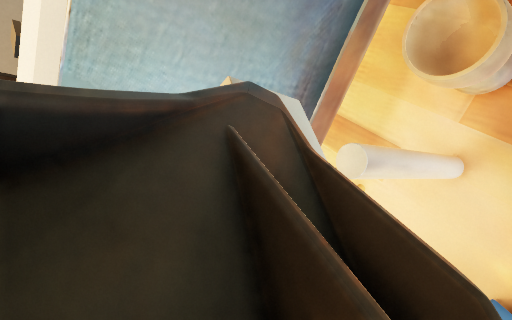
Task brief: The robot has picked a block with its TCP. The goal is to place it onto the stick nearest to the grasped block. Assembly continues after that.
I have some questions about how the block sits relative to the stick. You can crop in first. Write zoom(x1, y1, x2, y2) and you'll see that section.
zoom(230, 70, 400, 240)
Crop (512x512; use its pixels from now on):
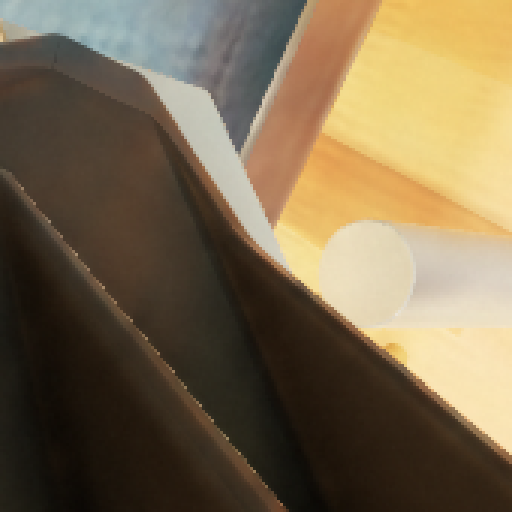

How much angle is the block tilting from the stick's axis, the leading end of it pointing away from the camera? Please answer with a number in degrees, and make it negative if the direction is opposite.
+1
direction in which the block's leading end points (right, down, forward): [0.73, 0.10, 0.67]
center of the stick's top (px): (363, 273)

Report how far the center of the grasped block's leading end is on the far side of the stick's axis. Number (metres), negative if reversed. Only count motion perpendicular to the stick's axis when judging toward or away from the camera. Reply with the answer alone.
+0.0030

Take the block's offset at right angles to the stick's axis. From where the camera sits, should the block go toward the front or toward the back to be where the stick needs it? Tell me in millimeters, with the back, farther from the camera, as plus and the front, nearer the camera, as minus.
-3.0 mm
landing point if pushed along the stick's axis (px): (344, 272)
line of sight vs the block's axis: 43°

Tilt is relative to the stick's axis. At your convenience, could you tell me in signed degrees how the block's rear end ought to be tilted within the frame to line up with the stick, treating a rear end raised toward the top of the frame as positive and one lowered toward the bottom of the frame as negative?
-3°
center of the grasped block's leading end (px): (165, 260)
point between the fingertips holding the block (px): (2, 169)
